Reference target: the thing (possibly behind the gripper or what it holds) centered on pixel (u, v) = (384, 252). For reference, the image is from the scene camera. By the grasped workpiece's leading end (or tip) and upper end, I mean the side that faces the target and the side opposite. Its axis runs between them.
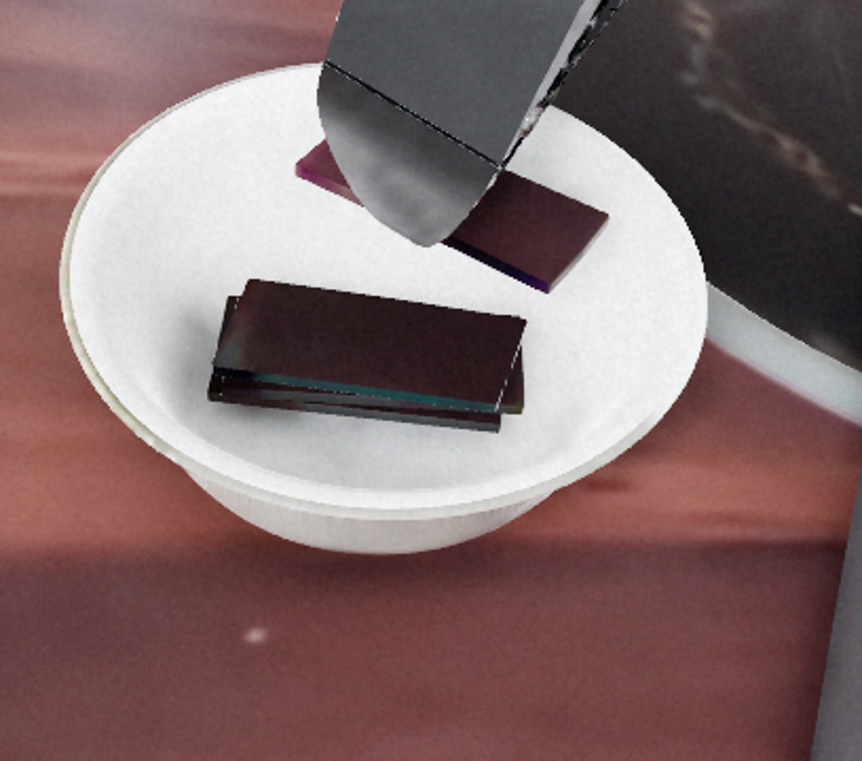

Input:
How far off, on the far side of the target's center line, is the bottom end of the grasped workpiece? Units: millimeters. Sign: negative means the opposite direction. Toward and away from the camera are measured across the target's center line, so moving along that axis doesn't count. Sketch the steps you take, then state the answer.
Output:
Leading end at x=449, y=199, target at x=384, y=252
Gap along the axis ≈ 3.3 mm
Pushed straight in, it lands at x=447, y=213
Its miss has a component of 46.1 px farther from the camera
Scale that way ≈ 3.87 px/mm
Offset = 46.1 / 3.87 = 11.9 mm
Answer: 11.9
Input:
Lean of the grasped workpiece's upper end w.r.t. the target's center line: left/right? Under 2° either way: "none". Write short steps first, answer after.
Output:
Leading end at x=449, y=199
10 mm back along its center line: x=456, y=155
If it were straight, that would be at x=455, y=154
The difference has a component of 0.5 px right
At about 5.86 px/mm, that's 0.5 / 5.86 = 0.1 mm
Its upper end leans asin(0.1 / 10) = 1° that way, so its leading end points left
Answer: none
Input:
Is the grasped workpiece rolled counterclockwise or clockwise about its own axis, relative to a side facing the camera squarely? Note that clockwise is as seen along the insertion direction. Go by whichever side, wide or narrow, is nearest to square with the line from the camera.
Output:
Clockwise
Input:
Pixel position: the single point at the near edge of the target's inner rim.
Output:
x=351, y=491
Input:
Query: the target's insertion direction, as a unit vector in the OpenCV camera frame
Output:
[-0.06, 0.65, 0.76]
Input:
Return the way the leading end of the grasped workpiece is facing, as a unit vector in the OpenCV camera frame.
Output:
[-0.07, 0.65, 0.76]
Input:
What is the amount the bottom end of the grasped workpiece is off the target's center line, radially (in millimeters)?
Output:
15.8
